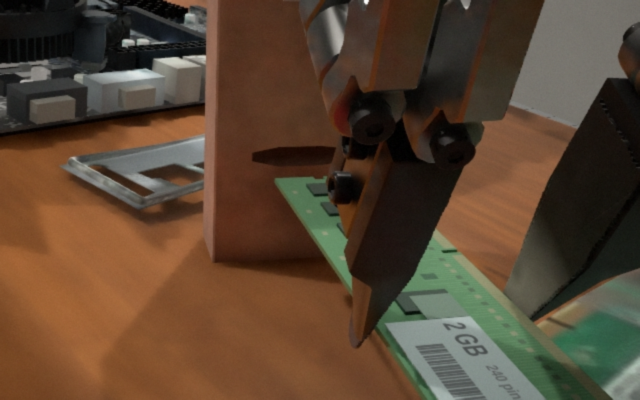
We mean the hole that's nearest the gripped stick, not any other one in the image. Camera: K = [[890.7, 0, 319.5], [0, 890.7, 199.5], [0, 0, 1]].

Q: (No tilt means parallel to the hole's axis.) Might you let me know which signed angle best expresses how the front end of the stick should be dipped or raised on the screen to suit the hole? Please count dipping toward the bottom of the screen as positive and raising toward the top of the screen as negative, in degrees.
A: -3.2°
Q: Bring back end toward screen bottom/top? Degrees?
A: Toward screen bottom, 3.2°
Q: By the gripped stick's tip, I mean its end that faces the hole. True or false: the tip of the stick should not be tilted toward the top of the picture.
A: False
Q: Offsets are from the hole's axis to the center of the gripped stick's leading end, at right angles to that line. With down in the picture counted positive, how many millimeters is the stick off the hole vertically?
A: 2.3 mm
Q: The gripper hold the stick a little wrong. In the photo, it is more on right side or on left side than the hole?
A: Right side
